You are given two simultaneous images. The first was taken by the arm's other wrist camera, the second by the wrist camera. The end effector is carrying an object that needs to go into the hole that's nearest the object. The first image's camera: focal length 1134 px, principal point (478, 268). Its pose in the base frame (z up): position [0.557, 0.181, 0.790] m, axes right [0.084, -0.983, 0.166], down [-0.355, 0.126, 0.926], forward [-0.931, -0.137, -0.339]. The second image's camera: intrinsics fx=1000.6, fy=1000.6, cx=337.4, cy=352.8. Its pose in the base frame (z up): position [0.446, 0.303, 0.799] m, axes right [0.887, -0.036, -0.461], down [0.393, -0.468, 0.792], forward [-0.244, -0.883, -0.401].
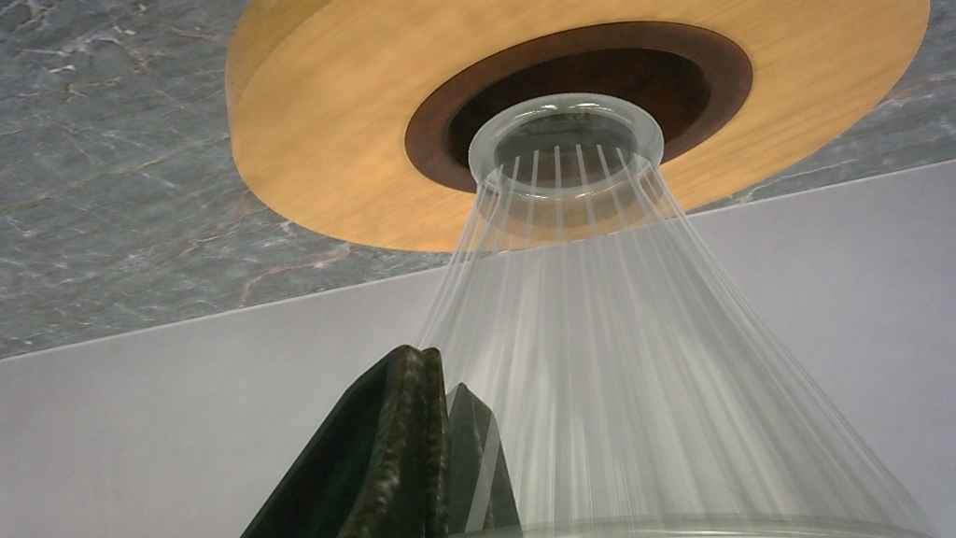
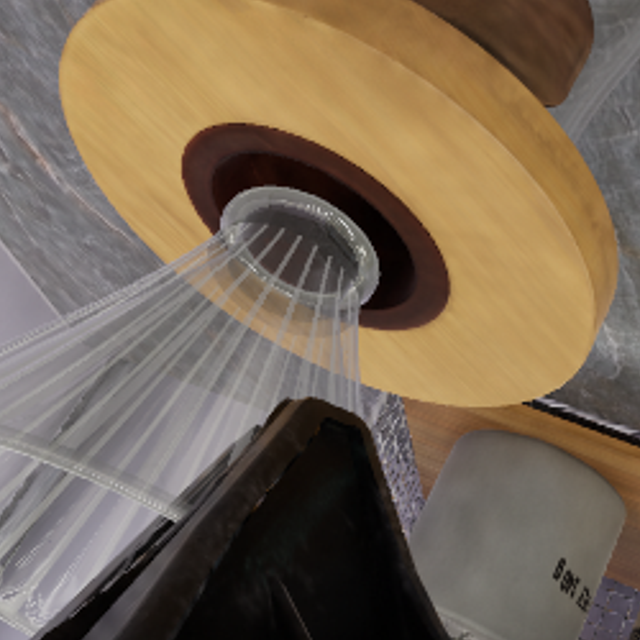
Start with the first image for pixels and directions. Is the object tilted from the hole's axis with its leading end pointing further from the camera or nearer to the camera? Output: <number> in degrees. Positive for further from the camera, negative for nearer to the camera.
8

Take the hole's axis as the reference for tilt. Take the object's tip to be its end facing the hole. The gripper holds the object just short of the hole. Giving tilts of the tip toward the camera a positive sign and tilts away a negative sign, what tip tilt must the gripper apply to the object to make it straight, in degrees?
+8°

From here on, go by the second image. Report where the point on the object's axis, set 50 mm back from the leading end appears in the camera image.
(191, 451)

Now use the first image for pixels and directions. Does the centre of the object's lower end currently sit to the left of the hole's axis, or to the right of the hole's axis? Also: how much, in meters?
Left, 0.003 m

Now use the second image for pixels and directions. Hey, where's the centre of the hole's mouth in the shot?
(311, 237)

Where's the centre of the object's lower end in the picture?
(301, 247)

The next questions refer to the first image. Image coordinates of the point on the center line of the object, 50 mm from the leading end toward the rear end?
(590, 421)

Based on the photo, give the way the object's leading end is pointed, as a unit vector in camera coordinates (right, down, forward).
[-0.04, -0.89, 0.46]

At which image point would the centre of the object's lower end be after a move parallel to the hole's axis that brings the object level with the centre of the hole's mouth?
(559, 121)

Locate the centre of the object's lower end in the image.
(565, 147)

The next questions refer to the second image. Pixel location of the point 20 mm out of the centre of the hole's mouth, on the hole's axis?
(263, 312)

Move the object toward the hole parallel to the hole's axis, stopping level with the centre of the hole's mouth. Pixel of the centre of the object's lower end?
(313, 228)

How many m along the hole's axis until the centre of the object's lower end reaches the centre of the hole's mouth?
0.005 m

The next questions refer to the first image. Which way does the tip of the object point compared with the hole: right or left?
Right

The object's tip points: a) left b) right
b

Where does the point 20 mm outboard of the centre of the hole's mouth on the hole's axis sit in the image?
(601, 225)

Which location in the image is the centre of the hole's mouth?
(578, 121)
